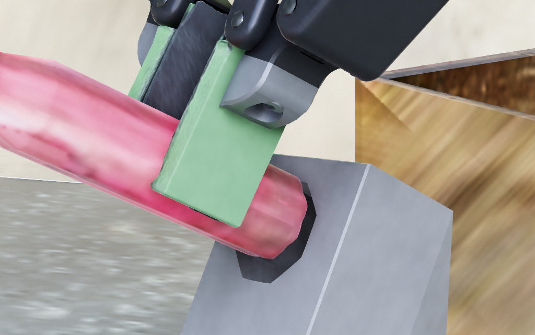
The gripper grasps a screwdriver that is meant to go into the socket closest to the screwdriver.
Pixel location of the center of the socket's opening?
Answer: (274, 230)

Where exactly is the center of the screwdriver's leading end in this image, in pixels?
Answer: (280, 219)

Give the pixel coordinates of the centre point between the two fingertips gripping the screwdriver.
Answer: (166, 191)

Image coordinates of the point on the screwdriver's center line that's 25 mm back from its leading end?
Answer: (208, 186)

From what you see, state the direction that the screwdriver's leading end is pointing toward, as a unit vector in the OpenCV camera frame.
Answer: [0.73, 0.35, 0.59]

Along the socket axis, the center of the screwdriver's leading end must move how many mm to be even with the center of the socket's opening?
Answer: 2.0 mm

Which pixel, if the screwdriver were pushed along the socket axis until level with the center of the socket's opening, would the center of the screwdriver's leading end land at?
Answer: (285, 222)

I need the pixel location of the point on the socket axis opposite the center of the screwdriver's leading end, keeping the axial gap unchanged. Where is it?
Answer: (269, 227)

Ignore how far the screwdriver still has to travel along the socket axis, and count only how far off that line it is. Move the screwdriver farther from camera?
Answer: Yes

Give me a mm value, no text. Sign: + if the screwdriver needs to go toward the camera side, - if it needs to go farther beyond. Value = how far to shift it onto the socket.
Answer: -2.7

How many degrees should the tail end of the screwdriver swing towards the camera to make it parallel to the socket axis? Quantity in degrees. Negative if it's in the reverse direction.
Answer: 1

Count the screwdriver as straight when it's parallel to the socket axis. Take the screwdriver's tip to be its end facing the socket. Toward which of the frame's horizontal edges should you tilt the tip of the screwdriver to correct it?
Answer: Toward the bottom edge

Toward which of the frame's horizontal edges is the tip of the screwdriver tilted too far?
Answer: Toward the top edge
